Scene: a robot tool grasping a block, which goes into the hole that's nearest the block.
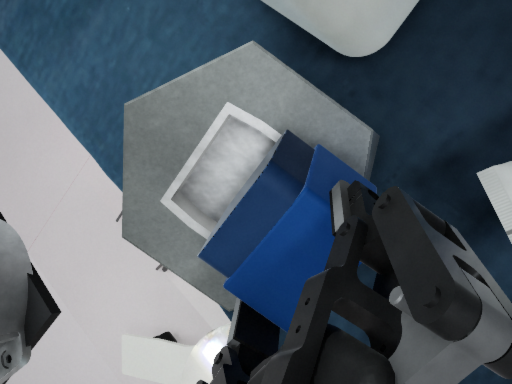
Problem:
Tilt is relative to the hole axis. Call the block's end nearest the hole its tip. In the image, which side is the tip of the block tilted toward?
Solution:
Right
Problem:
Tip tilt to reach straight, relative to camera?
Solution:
10° away from the camera.
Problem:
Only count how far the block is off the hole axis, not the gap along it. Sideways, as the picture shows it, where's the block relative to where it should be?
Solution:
Too far right
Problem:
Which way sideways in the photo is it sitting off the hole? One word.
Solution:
right
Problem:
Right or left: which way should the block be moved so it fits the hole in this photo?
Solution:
left
